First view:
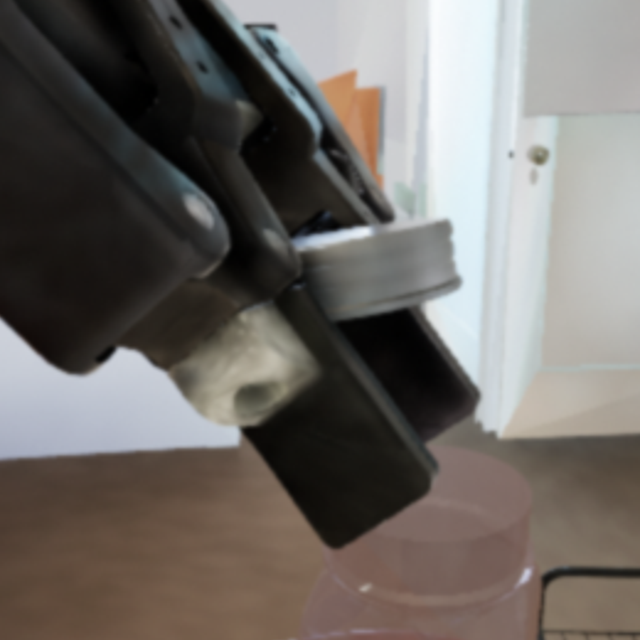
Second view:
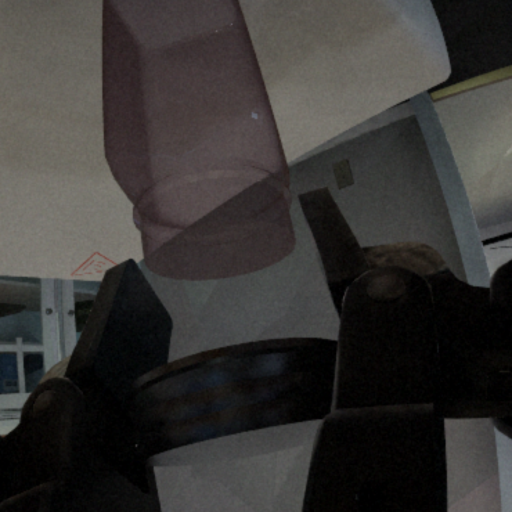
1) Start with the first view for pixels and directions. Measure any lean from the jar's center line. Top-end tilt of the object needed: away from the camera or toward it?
The top end needs tilting 7.5° toward the camera.

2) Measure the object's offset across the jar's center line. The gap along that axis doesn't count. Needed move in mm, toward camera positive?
10.0 mm

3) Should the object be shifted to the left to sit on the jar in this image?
No

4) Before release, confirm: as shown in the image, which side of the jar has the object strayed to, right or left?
Left

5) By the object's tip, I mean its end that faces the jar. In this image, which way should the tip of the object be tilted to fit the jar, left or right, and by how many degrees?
Left, 7.6 degrees

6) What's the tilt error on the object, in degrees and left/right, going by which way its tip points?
7.6° right
